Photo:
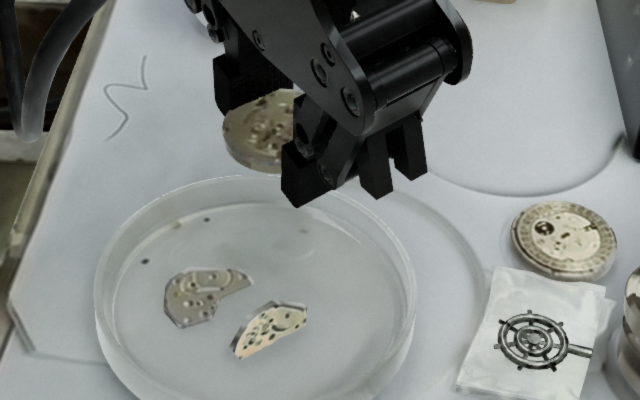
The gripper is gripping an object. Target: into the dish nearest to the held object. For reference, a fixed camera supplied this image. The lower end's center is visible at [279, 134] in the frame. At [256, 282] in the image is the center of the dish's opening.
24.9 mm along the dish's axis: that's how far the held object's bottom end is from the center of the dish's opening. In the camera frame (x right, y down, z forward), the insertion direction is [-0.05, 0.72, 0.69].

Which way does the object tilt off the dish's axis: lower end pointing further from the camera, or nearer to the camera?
Further
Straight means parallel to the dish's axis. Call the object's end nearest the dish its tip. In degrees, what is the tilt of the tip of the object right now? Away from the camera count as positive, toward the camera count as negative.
+3°
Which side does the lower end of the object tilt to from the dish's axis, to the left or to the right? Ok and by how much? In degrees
Right, 3°
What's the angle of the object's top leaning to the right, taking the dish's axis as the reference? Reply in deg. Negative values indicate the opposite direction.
-3
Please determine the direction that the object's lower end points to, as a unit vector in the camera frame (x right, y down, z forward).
[0.01, 0.69, 0.72]
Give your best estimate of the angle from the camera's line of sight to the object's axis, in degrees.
47°
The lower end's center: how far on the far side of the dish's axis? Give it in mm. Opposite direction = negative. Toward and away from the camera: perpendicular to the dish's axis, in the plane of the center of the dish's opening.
+24.9
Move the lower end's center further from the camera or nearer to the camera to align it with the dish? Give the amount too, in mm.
Nearer, 24.9 mm
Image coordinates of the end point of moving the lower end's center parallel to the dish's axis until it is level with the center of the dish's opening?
[276, 209]
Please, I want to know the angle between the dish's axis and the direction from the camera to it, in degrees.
43°
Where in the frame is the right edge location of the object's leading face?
[335, 133]
